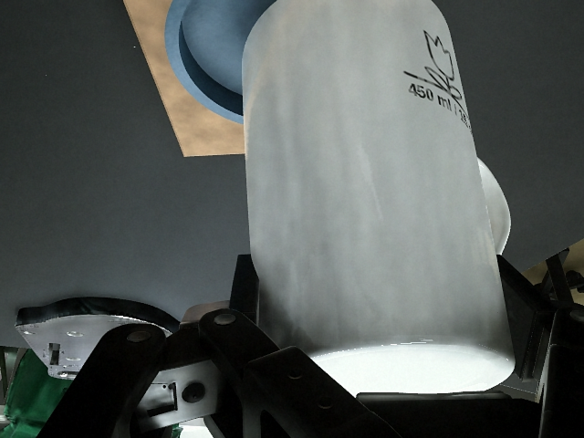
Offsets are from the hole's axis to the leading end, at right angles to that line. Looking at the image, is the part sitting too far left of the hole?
No
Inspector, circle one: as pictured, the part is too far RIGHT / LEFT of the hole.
Right
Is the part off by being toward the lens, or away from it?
Toward the lens, 2.6 mm.
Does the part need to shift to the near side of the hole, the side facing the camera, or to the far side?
far
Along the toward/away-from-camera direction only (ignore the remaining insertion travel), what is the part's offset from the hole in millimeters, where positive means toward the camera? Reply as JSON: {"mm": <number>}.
{"mm": 2.6}
